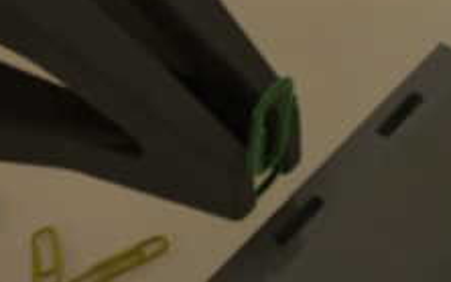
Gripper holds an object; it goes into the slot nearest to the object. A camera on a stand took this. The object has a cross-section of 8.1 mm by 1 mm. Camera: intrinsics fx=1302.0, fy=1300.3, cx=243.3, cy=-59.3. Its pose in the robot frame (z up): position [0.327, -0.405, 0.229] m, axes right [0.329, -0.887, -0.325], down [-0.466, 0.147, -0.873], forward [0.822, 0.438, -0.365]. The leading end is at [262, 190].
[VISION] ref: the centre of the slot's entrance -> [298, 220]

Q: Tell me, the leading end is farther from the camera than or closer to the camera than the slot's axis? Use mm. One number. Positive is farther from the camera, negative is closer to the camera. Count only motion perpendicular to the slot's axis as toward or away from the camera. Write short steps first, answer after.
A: Leading end at [262, 190], slot at [298, 220]
Gap along the axis ≈ 5.7 mm
Pushed straight in, it lands at [269, 215]
Its miss has a component of 12.5 px farther from the camera
Scale that way ≈ 6.01 px/mm
Offset = 12.5 / 6.01 = 2.1 mm
=> 2.1
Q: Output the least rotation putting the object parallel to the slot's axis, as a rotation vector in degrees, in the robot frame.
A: [-15, 8, -2]
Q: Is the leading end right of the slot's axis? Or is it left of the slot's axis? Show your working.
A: Leading end at [262, 190], slot at [298, 220]
Gap along the axis ≈ 5.7 mm
Pushed straight in, it lands at [269, 215]
Its miss has a component of 26.9 px left
Scale that way ≈ 7.31 px/mm
Offset = 26.9 / 7.31 = 3.7 mm
=> Left
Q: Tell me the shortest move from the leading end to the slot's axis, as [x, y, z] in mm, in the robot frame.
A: [-0.1, -4.1, -1.1]
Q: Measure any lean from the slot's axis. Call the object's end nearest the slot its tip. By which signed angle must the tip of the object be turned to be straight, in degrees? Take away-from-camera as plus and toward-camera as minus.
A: -14°
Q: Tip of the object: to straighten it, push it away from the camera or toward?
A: Toward
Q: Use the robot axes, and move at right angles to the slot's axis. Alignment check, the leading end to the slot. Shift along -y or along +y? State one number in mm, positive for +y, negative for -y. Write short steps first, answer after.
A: Move right ≈ 3.7 mm, along [0.45, -0.89, -0.11]
Move farther from the camera ≈ -2.1 mm, along [0.85, 0.39, 0.34]
y: 3.7 × -0.89 + -2.1 × 0.39 = -4.1 mm
=> -4.1
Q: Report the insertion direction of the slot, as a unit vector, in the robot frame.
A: [0.26, 0.25, -0.93]
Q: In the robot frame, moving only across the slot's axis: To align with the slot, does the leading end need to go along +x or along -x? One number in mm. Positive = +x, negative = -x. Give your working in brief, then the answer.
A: Move right ≈ 3.7 mm, along [0.45, -0.89, -0.11]
Move farther from the camera ≈ -2.1 mm, along [0.85, 0.39, 0.34]
x: 3.7 × 0.45 + -2.1 × 0.85 = -0.1 mm
=> -0.1
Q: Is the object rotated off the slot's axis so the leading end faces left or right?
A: Left
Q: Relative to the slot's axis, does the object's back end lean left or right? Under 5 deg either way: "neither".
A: Right
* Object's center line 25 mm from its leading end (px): [276, 100]
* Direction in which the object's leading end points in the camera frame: [-0.05, 0.58, 0.81]
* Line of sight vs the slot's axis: 36 deg
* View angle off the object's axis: 25 deg
